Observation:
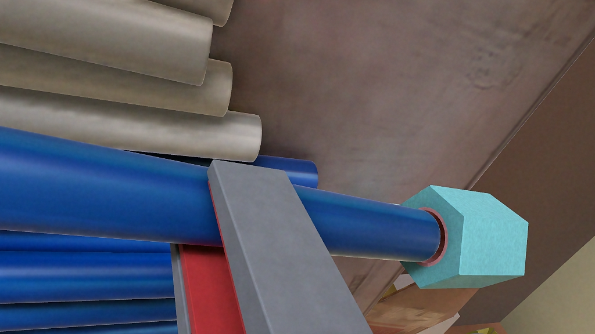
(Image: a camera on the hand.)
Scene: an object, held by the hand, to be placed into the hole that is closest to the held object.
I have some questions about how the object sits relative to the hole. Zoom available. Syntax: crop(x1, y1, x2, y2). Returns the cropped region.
crop(250, 114, 470, 334)
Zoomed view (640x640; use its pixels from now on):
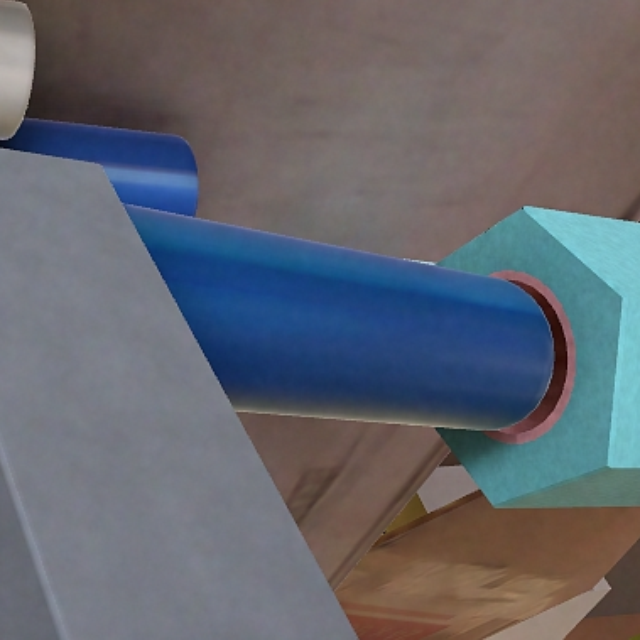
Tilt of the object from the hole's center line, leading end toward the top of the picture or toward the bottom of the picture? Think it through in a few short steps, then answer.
Leading end at x=490, y=353
50 mm back along its center line: x=237, y=318
If it were straight, that would be at x=205, y=334
The difference has a component of 17.6 px toward the top of the picture
At about 7.77 px/mm, that's 17.6 / 7.77 = 2.3 mm
Its tail end leans asin(2.3 / 50) = 3° that way, so its leading end points toward the bottom of the picture
Answer: down
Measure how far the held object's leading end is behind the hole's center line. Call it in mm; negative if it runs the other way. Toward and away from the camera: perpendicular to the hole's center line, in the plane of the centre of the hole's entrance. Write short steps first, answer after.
Leading end at x=490, y=353, hole at x=507, y=355
Gap along the axis ≈ 5.1 mm
Pushed straight in, it lands at x=515, y=355
Its miss has a component of 8.5 px toward the viewer
Scale that way ≈ 4.84 px/mm
Offset = 8.5 / 4.84 = 1.8 mm
Answer: -1.8
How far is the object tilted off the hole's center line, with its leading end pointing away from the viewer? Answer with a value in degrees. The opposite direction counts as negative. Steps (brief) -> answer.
If it were straight, the object would be seen about 46° from end-on
It's seen about 38° from end-on
Its tail end leans 46 - 38 = 8° toward the viewer, so its leading end points away from the viewer
Answer: 8
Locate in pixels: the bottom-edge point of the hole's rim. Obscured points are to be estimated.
x=506, y=433
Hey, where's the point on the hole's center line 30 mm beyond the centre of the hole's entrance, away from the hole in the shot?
x=351, y=345
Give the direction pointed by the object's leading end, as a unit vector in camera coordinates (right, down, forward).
[0.83, 0.19, 0.53]
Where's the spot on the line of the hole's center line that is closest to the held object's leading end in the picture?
x=482, y=353
